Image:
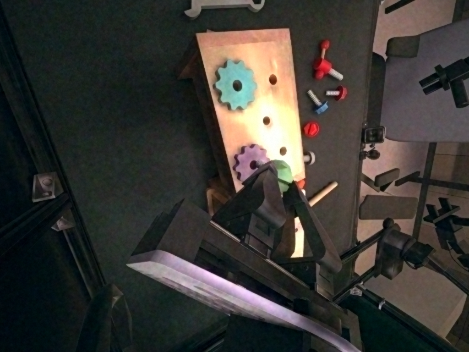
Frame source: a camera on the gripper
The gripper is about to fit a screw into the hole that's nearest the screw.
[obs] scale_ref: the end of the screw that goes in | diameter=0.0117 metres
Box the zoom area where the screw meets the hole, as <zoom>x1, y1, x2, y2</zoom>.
<zoom>200, 110, 300, 210</zoom>
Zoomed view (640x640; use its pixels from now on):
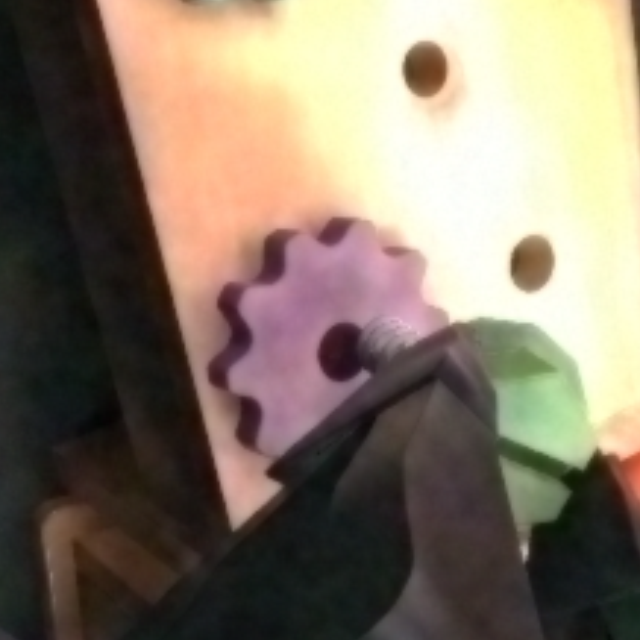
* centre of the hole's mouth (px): x=343, y=352
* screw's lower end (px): x=381, y=341
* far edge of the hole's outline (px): x=367, y=357
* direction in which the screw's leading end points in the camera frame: [-0.20, -0.34, 0.92]
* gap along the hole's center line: 12.3 mm
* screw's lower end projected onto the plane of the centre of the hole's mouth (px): x=346, y=333

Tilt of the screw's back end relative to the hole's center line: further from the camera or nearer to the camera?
nearer

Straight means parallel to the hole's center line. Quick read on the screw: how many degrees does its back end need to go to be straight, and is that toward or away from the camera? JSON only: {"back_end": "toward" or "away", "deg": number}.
{"back_end": "away", "deg": 13.2}

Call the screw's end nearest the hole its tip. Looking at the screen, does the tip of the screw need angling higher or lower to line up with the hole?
Lower

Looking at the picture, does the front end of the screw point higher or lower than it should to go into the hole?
higher
